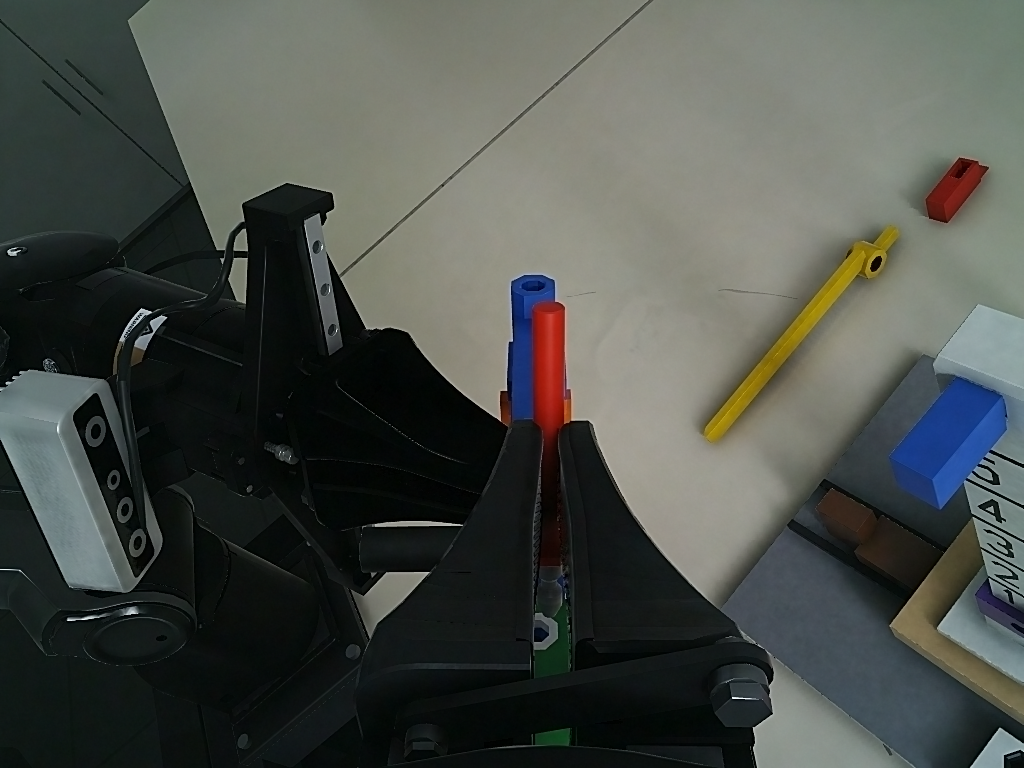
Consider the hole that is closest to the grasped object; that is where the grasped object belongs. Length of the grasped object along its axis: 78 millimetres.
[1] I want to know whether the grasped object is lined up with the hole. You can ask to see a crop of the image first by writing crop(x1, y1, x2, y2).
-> crop(450, 520, 650, 720)
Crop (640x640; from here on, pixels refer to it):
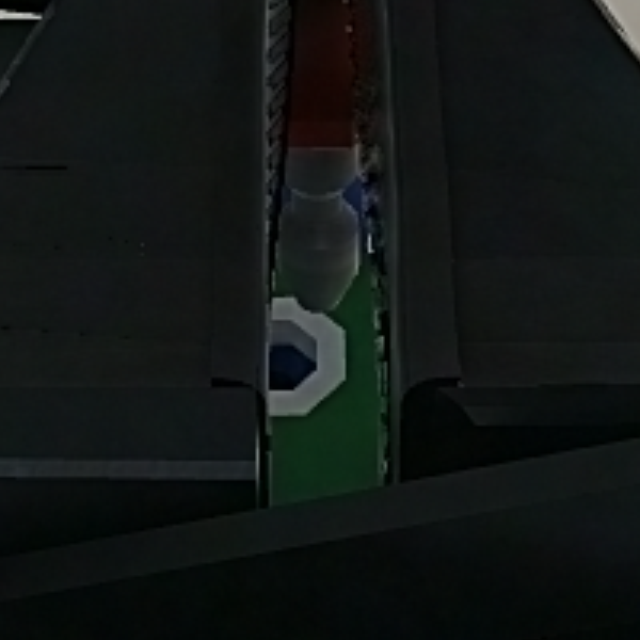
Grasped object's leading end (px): x=317, y=300
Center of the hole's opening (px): x=274, y=355
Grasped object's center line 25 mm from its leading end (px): x=317, y=26
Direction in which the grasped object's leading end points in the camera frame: [0.02, 0.89, 0.46]
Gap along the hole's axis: 12.2 mm
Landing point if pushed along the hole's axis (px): x=318, y=401
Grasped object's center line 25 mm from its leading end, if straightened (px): x=317, y=67
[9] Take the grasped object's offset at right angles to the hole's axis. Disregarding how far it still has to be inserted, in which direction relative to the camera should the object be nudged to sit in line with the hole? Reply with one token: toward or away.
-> away
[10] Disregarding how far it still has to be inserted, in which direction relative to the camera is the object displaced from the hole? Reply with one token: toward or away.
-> toward
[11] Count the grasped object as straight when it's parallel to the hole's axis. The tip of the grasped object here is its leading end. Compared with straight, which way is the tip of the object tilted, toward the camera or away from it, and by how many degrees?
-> Toward the camera, 9.4°
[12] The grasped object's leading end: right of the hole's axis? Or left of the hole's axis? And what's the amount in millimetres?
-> Right, 3.3 mm
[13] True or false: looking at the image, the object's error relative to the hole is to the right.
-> True
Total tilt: 9.4°
